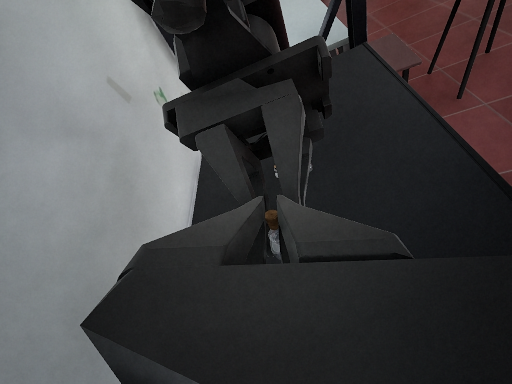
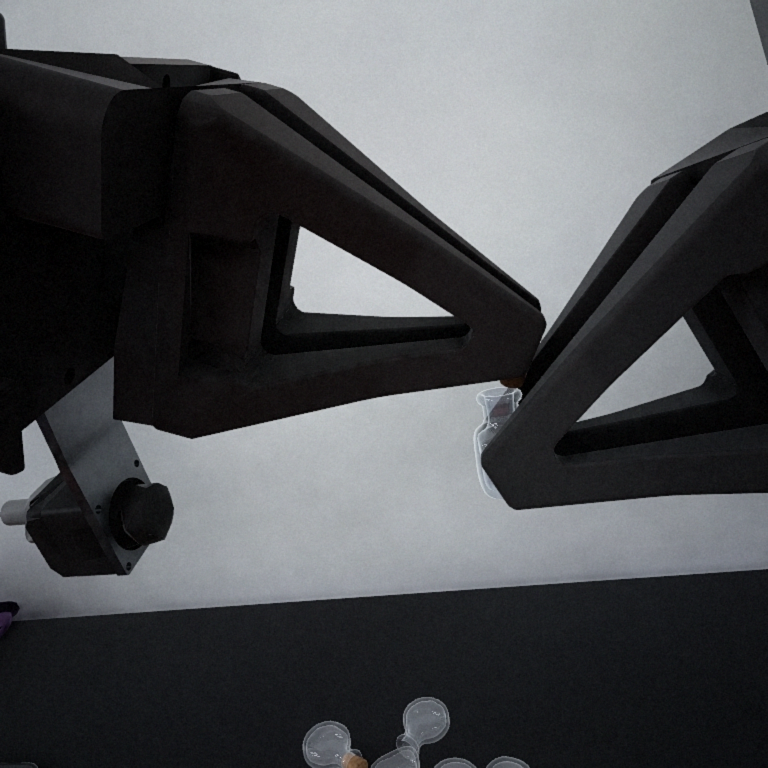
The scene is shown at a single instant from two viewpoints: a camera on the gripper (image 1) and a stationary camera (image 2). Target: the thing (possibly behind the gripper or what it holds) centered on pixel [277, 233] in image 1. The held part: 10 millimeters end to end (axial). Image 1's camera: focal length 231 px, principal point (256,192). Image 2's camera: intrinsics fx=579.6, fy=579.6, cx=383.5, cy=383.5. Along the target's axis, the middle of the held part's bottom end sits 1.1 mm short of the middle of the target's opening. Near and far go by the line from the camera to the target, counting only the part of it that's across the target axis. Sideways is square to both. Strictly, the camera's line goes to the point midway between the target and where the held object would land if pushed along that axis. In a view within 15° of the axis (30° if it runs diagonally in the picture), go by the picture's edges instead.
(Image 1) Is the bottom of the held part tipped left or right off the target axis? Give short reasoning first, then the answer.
Bottom at (275,227)
10 mm back along its center line: (270,214)
If it were straight, that would be at (268,217)
The difference has a component of 3.7 px right
At about 1.99 px/mm, that's 3.7 / 1.99 = 1.9 mm
Its upper end leans asin(1.9 / 10) = 11° that way, so its bottom points left
Answer: left

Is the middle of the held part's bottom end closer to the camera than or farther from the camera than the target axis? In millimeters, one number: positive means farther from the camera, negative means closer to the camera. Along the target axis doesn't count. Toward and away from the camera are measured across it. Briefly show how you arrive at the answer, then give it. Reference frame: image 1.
Image 1: bottom at (275,227), target at (277,233)
Image 2: bottom at (510,385), target at (498,392)
Let g be the gap along the axis, d the offset away from image 1's camera, and s the offset to the right in image 1
s ≈ 0.8 mm
In image 1 it looks 3.1 mm out along the axis: 0.54 g + 0.84 d = 3.1
In image 2 it looks 1.2 mm out along the axis: 0.97 g + 0.11 d - 0.21 s = 1.2
Solving: g = 1.1 mm, d = 3.0 mm
Answer: 3.0

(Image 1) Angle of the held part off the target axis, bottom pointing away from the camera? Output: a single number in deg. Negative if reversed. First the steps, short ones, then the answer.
Bottom at (275,227)
10 mm back along its center line: (270,214)
If it were straight, that would be at (268,217)
The difference has a component of 2.6 px farther from the camera
At about 1.6 px/mm, that's 2.6 / 1.6 = 1.6 mm
Its upper end leans asin(1.6 / 10) = 9° that way, so its bottom points closer to the camera
Answer: -9
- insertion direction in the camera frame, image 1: [0.38, 0.58, 0.72]
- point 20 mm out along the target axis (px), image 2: (489,306)
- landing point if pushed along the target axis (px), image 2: (511,390)
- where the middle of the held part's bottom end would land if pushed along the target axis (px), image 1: (275,228)
